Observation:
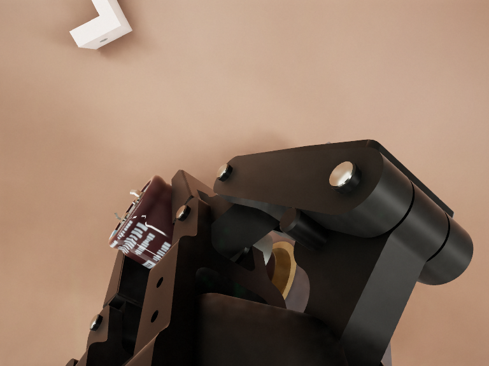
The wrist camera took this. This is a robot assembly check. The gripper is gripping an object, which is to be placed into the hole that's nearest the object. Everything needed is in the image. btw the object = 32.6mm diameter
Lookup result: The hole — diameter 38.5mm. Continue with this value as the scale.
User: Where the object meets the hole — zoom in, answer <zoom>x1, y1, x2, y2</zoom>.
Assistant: <zoom>60, 66, 360, 366</zoom>
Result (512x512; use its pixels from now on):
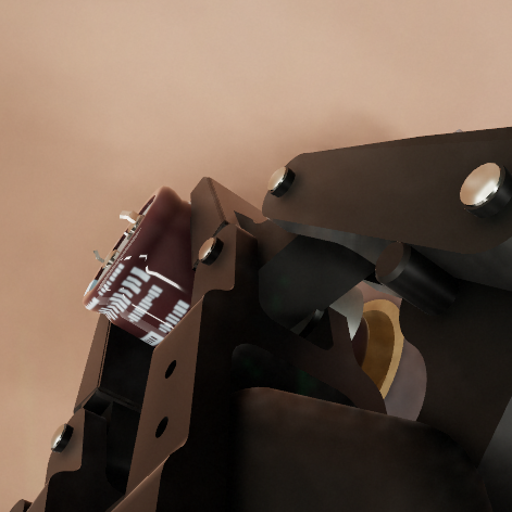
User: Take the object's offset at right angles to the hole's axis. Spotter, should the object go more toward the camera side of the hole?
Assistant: Yes
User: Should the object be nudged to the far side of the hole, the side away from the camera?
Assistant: No
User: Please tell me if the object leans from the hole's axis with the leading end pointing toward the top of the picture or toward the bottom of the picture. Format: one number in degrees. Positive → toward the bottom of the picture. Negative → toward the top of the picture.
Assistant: -1.0
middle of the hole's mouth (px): [341, 377]
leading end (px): [329, 369]
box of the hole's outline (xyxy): [294, 310, 394, 451]
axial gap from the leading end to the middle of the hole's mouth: 2.3 mm
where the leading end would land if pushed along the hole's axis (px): [336, 374]
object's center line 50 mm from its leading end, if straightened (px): [164, 263]
